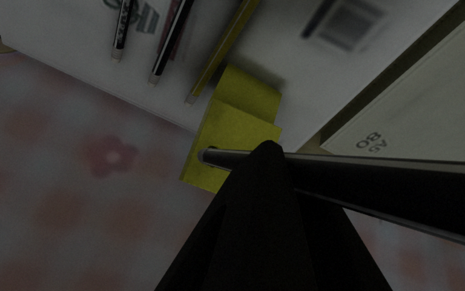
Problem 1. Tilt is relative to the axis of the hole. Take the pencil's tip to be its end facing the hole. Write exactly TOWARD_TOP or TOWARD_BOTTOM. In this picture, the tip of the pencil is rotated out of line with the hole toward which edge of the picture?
TOWARD_TOP
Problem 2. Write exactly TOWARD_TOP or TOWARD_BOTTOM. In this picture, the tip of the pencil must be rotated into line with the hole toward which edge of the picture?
TOWARD_BOTTOM
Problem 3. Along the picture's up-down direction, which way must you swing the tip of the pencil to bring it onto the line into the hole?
Downward
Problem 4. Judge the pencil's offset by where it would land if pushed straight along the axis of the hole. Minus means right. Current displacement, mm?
8.5 mm
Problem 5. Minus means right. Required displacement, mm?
-8.5 mm
